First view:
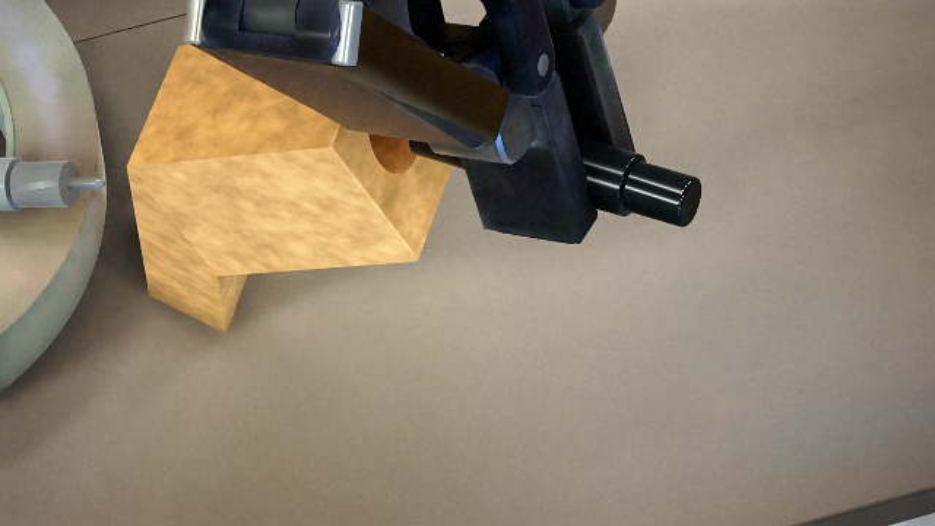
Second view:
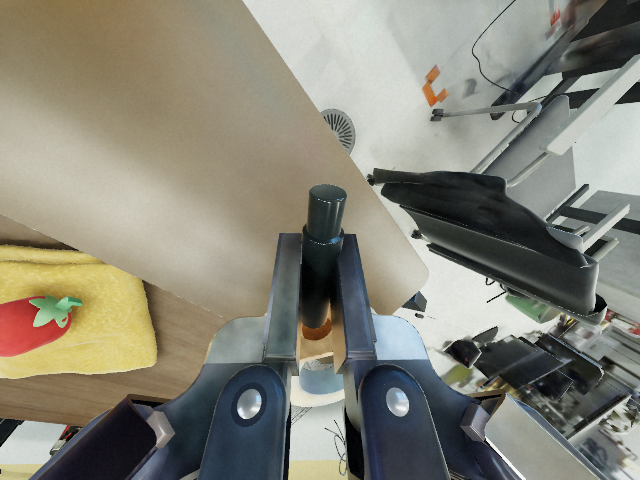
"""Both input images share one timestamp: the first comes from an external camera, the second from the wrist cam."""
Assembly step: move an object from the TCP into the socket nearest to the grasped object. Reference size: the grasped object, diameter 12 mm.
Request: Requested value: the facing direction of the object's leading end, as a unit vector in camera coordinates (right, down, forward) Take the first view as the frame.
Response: [-0.88, -0.27, 0.40]
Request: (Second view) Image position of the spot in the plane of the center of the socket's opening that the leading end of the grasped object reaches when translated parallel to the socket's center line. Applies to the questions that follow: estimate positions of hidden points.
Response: (314, 318)
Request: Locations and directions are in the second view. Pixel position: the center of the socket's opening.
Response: (314, 318)
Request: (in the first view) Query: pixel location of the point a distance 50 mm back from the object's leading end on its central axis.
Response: (660, 193)
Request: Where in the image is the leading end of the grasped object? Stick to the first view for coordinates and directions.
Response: (423, 124)
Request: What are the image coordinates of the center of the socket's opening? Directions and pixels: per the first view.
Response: (394, 127)
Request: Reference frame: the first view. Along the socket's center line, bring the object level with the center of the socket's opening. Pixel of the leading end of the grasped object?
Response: (394, 127)
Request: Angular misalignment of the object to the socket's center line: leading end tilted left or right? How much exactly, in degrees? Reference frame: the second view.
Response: Left, 6 degrees
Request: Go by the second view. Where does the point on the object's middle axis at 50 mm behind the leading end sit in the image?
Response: (325, 213)
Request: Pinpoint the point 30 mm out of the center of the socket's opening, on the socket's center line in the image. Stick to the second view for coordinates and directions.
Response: (309, 300)
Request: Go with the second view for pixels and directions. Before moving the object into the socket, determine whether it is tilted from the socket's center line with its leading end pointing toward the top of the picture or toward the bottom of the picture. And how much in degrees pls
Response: Down, 20 degrees
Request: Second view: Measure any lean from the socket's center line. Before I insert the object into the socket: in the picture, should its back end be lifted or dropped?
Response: Dropped
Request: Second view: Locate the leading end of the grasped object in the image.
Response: (313, 315)
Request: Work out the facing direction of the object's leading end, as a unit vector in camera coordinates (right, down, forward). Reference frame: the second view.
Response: [-0.09, 0.78, 0.63]
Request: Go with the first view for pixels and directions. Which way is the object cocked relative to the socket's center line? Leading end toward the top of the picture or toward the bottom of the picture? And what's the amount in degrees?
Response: Up, 20 degrees
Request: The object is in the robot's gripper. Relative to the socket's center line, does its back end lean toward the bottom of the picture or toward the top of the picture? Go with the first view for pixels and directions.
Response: Down
